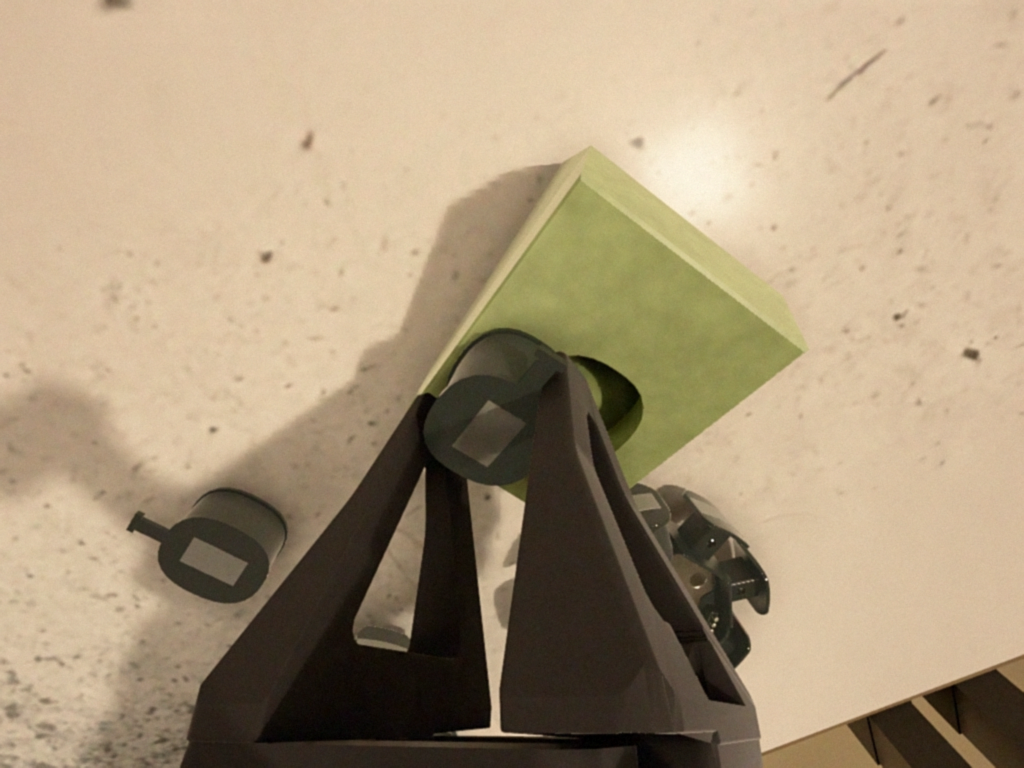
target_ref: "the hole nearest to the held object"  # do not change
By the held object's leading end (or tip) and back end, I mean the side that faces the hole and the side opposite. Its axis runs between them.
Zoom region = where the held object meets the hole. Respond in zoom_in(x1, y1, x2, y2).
zoom_in(280, 230, 710, 660)
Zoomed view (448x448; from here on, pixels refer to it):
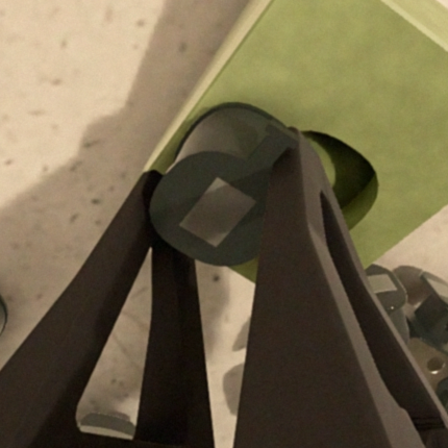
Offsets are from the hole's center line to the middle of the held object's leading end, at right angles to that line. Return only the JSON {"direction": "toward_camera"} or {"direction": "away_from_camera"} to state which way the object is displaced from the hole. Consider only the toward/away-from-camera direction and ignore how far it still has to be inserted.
{"direction": "toward_camera"}
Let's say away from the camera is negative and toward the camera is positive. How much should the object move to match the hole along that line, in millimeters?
-5 mm
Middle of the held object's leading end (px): (236, 160)
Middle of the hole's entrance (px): (304, 193)
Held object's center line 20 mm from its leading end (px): (217, 212)
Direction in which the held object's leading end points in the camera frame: [0.21, -0.58, 0.79]
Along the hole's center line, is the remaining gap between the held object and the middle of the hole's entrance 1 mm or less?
Yes
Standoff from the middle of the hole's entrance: 0 mm
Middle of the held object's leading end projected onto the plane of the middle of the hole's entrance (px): (236, 159)
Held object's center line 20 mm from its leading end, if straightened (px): (218, 211)
